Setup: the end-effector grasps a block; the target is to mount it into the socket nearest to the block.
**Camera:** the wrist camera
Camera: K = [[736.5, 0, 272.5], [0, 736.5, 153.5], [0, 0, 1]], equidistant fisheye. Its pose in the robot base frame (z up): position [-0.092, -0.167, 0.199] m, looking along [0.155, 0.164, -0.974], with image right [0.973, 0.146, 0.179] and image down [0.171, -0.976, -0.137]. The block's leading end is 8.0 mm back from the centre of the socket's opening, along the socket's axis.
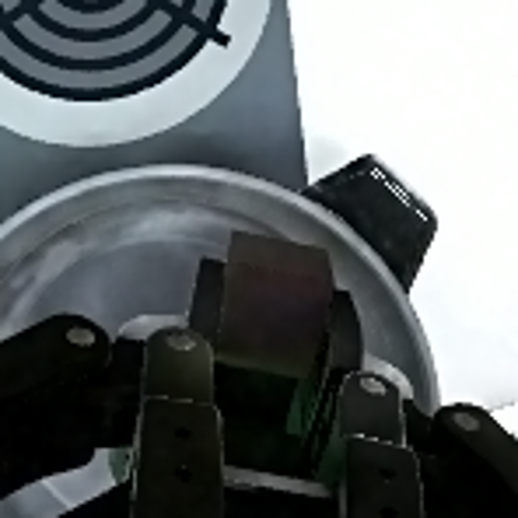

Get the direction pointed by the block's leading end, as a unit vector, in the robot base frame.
[-0.02, -0.94, -0.34]
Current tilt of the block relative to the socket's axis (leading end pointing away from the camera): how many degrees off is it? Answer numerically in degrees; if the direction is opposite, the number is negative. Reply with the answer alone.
-3
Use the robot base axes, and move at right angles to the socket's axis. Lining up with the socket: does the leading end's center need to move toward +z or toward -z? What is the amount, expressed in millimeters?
+z, 11 mm
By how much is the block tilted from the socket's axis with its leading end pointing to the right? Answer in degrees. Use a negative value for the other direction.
0
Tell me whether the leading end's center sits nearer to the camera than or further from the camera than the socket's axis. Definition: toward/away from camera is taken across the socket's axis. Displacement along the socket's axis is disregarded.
further
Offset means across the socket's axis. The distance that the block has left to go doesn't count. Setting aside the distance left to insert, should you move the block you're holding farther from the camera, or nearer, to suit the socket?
Nearer
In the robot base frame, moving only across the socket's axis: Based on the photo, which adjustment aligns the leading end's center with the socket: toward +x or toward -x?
-x
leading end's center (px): (258, 346)
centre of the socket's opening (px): (247, 396)
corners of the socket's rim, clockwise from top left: (199, 360), (297, 378), (302, 436), (189, 417)
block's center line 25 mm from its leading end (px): (280, 254)
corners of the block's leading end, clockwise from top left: (213, 316), (306, 335), (309, 379), (205, 358)
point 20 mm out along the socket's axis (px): (264, 325)
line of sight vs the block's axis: 65°
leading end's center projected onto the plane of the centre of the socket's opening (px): (252, 373)
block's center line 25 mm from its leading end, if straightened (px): (279, 256)
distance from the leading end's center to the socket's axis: 12 mm
